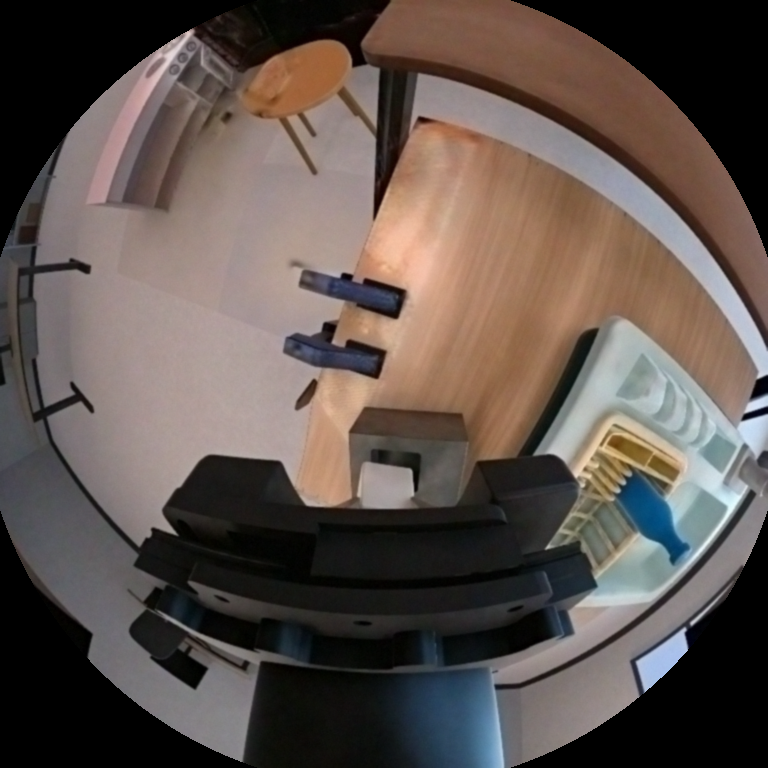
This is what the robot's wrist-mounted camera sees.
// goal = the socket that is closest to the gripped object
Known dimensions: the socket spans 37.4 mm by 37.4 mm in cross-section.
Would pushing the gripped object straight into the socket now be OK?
No. Swing the gripped object's tail end 7 degrees to the left and 14 degrees further from the camera, pivoting on its leading end. Roll it 8 degrees anticlockwise, as seen from its tail end. Move the gripped object 5.2 mm to the right and 4.0 mm nearer to the camera. Then slide it straight in.
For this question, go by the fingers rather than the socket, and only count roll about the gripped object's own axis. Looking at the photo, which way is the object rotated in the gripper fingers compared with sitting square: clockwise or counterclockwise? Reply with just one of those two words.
clockwise
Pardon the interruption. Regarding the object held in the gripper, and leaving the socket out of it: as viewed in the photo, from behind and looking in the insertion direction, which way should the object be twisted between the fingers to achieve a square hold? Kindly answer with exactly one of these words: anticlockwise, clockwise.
anticlockwise
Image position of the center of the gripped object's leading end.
(383, 486)
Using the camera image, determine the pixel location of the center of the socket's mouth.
(394, 471)
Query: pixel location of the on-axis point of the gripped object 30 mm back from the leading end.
(383, 507)
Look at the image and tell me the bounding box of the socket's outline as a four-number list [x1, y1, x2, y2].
[370, 448, 421, 492]
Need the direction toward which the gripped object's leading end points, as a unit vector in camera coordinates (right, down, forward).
[0.00, -0.08, 1.00]
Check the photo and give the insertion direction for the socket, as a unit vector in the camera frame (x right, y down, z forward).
[0.17, -0.29, 0.94]
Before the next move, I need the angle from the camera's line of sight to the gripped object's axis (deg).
26 degrees
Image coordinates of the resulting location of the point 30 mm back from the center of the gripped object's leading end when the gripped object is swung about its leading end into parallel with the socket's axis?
(375, 514)
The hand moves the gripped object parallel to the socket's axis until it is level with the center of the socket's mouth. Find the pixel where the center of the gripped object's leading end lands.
(387, 474)
